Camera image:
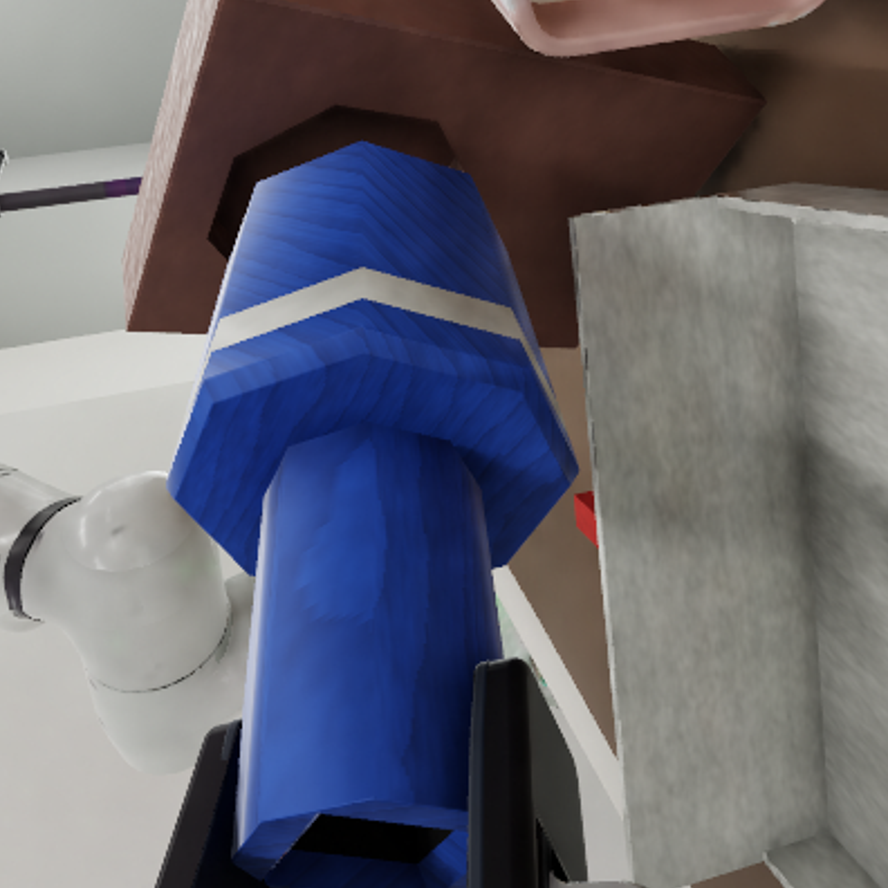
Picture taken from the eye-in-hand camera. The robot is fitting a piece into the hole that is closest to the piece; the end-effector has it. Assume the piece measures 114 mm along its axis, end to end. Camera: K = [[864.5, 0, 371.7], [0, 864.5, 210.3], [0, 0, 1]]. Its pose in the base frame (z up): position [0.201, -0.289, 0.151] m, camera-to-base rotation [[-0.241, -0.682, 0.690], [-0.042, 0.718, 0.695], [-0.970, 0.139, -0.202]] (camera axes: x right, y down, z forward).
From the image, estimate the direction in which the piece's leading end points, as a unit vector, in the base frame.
[0.96, 0.14, -0.23]

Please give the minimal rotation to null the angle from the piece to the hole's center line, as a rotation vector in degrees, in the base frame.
[0, -13, -8]

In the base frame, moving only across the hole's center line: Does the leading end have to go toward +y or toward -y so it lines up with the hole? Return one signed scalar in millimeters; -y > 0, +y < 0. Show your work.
Move to the right ≈ -2.2 mm, along [0.00, -0.24, -0.97]
Move away from the viewer ≈ 6.0 mm, along [0.00, 0.97, -0.24]
y: -2.2 × -0.24 + 6.0 × 0.97 = 6.3 mm
Final answer: -6.3

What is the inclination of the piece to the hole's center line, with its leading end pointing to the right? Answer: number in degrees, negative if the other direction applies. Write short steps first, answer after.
Leading end at (367, 259)
50 mm back along its center line: (371, 436)
If it were straight, that would be at (431, 452)
The difference has a component of 51.4 px to the left
At about 5.44 px/mm, that's 51.4 / 5.44 = 9.4 mm
Its tail end leans asin(9.4 / 50) = 11° that way, so its leading end points to the right
Final answer: 11

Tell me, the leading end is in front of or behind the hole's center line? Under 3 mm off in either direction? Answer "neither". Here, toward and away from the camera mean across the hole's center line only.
in front

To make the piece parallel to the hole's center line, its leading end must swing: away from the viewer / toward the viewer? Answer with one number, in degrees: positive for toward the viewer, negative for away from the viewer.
11

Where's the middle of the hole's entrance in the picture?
(342, 212)

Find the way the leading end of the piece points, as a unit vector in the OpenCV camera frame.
[-0.02, -0.59, 0.81]

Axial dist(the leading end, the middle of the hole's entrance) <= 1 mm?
no

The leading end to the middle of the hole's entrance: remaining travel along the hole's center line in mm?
22.5 mm

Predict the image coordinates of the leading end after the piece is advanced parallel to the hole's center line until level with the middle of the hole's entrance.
(345, 193)
